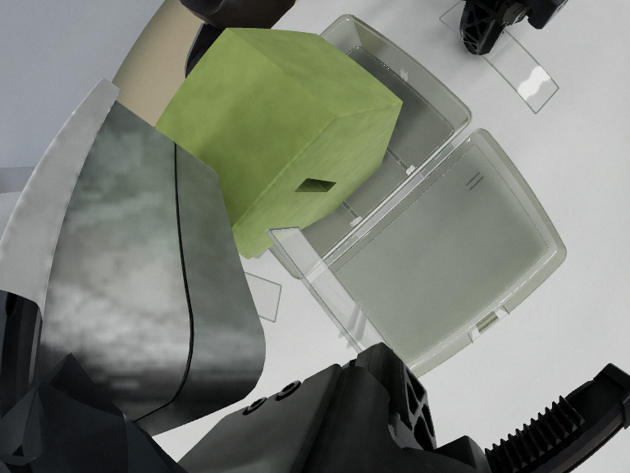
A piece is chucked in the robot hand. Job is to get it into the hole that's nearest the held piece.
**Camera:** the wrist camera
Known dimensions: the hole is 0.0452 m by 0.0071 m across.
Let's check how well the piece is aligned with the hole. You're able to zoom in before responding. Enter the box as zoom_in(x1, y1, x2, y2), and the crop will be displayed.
zoom_in(160, 100, 420, 360)
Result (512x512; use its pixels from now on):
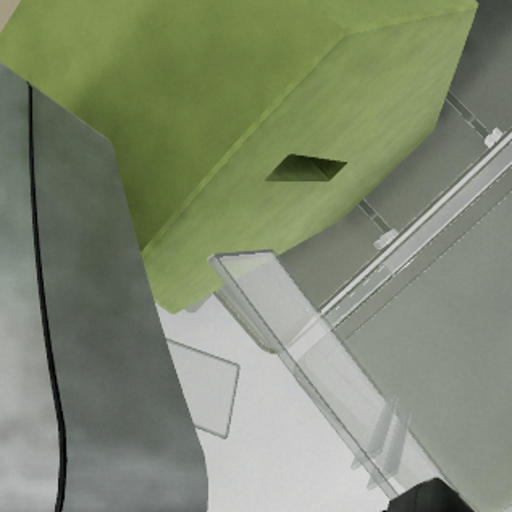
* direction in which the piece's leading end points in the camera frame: [-0.60, -0.79, 0.11]
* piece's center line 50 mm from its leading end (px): [373, 423]
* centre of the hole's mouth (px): [312, 170]
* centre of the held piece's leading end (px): [244, 253]
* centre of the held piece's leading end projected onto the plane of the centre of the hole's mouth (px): [239, 247]
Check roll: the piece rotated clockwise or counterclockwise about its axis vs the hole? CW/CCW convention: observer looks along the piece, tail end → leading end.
clockwise
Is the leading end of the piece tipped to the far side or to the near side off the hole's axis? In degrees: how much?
far side, 1 deg
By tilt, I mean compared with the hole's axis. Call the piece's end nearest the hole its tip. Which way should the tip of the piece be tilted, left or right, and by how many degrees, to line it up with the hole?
Left, 4 degrees
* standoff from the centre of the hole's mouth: 1.8 mm
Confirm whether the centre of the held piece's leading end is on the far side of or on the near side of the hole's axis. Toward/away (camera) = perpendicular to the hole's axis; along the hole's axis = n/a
far side
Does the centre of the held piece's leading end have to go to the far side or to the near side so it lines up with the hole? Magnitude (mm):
near side, 9.1 mm
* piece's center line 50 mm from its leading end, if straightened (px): [385, 412]
